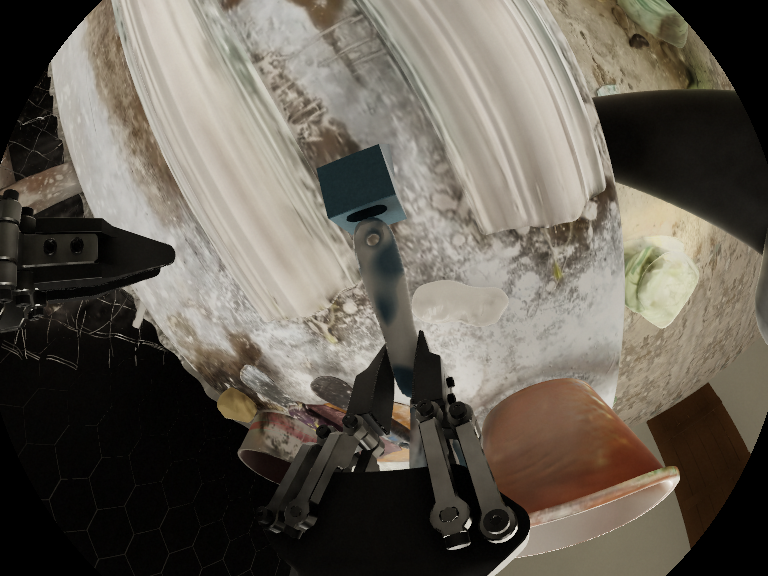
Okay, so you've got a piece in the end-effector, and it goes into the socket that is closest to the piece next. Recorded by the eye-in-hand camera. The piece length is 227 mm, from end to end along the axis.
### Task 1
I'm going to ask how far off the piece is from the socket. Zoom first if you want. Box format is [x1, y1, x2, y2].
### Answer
[280, 140, 470, 330]
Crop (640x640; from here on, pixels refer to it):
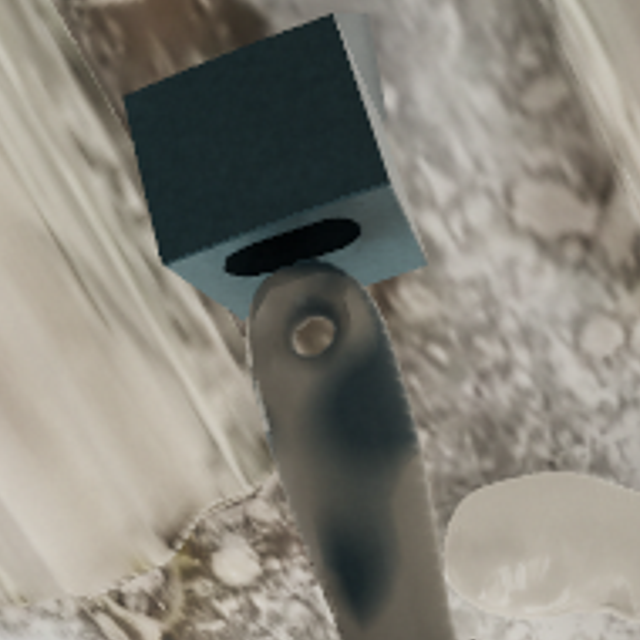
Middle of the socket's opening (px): (292, 248)
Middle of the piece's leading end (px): (294, 268)
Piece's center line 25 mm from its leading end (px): (332, 392)
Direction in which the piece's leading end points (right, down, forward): [-0.28, -0.94, 0.18]
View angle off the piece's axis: 64.9°
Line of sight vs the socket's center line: 69.0°
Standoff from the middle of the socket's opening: 3.0 mm
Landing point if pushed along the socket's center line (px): (290, 253)
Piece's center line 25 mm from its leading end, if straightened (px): (331, 396)
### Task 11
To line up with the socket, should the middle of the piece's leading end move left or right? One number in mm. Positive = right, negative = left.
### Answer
0.5
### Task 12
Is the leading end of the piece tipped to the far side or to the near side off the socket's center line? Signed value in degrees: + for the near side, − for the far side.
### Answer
-5.2
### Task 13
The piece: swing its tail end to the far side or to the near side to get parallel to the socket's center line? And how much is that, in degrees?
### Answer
5.2° to the far side
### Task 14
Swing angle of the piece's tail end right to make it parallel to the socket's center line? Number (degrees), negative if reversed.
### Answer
-0.6
